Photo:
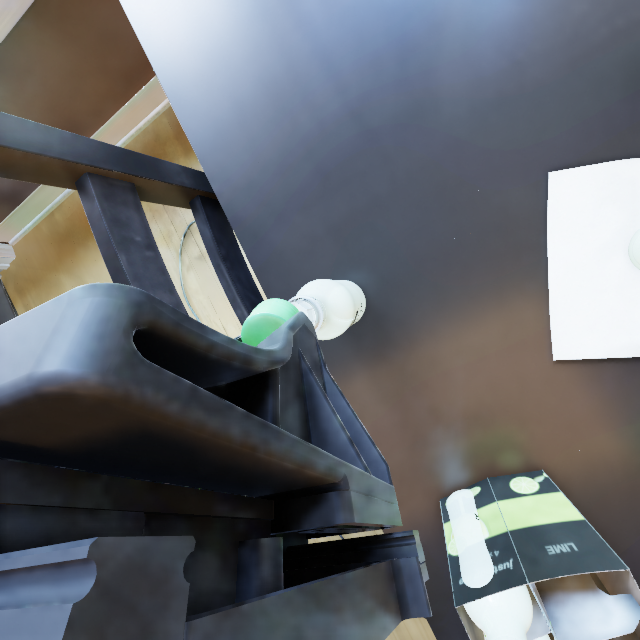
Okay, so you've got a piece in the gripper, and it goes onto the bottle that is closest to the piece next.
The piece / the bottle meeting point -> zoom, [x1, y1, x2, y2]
[230, 290, 330, 390]
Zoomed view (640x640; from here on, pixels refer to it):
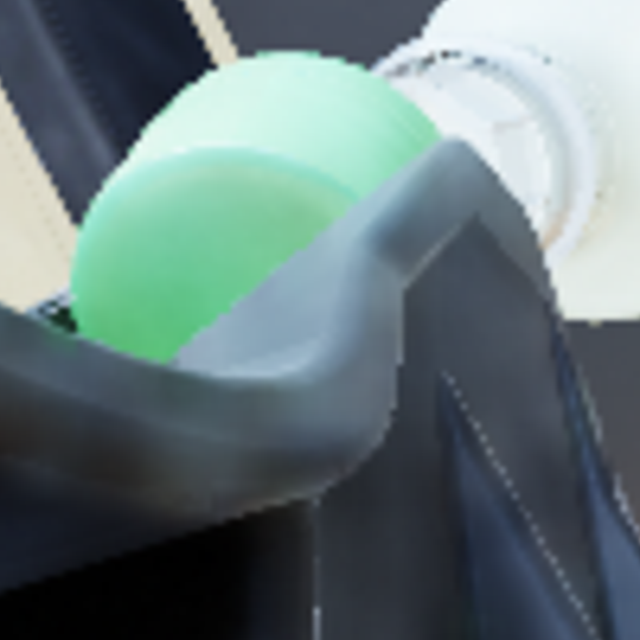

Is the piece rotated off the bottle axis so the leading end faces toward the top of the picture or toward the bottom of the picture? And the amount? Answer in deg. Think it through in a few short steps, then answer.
Leading end at [306, 214]
10 mm back along its center line: [270, 271]
If it were straight, that would be at [249, 232]
The difference has a component of 44.2 px toward the bottom of the picture
At about 14.22 px/mm, that's 44.2 / 14.22 = 3.1 mm
Its tail end leans asin(3.1 / 10) = 18° that way, so its leading end points toward the top of the picture
=> 18° up

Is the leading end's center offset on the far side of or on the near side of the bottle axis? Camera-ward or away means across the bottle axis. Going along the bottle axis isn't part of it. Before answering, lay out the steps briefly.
Leading end at [306, 214], bottle at [399, 188]
Gap along the axis ≈ 25.2 mm
Pushed straight on, it lands at [420, 177]
Its miss has a component of 23.6 px to the near side
Scale that way ≈ 10.63 px/mm
Offset = 23.6 / 10.63 = 2.2 mm
=> near side

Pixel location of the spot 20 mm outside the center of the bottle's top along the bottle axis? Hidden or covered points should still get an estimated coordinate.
[309, 218]

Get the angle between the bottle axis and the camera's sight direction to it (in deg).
22

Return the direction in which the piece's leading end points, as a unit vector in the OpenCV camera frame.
[0.13, -0.40, 0.91]

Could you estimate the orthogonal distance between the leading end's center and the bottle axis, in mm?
2.3
